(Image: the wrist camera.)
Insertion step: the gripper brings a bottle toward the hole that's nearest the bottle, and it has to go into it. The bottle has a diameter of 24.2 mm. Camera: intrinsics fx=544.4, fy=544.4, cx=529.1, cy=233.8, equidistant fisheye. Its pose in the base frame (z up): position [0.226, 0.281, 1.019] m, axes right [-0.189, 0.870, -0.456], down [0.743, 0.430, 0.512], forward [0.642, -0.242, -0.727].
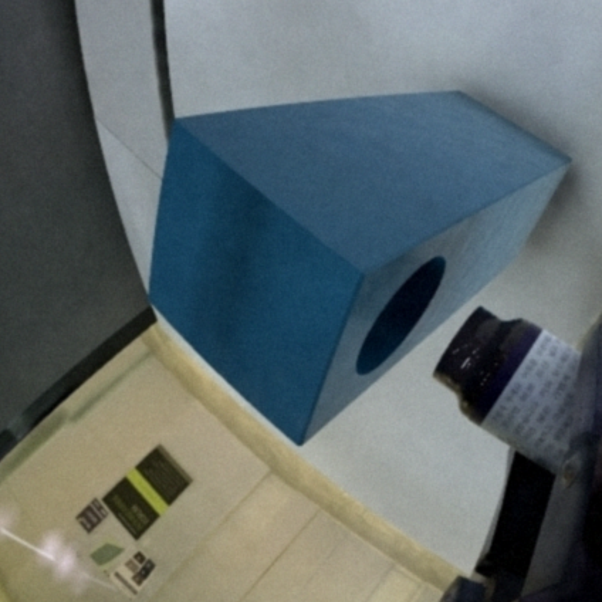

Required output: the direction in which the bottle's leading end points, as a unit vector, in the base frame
[-0.16, -0.99, 0.03]
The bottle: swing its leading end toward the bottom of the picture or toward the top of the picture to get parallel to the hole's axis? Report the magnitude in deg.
up, 1°
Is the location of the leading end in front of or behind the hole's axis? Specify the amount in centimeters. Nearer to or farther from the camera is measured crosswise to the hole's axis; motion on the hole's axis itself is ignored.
behind, 1.0 cm
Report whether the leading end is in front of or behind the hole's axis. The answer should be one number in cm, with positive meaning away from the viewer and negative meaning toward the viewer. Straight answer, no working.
1.0
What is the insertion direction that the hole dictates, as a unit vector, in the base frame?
[-0.16, -0.99, 0.00]
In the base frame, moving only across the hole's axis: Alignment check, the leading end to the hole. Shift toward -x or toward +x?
-x
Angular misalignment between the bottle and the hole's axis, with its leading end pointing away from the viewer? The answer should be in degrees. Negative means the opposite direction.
-1
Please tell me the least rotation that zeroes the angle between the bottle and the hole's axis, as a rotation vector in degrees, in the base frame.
[2, 0, 0]
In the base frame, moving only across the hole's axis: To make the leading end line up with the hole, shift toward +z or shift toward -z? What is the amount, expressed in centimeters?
+z, 0.7 cm
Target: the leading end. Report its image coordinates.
[457, 342]
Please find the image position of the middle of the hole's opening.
[402, 316]
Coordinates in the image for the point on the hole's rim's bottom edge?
[360, 375]
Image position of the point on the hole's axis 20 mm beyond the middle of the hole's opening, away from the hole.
[487, 377]
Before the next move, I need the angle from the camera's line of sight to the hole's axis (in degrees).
76°
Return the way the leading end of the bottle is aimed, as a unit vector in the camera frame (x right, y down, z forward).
[-0.84, -0.53, 0.11]
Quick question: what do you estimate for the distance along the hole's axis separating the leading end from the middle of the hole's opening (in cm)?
1.0 cm
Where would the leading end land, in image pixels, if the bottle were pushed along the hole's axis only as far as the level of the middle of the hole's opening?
[418, 314]
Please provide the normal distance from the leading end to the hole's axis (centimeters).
1.0 cm
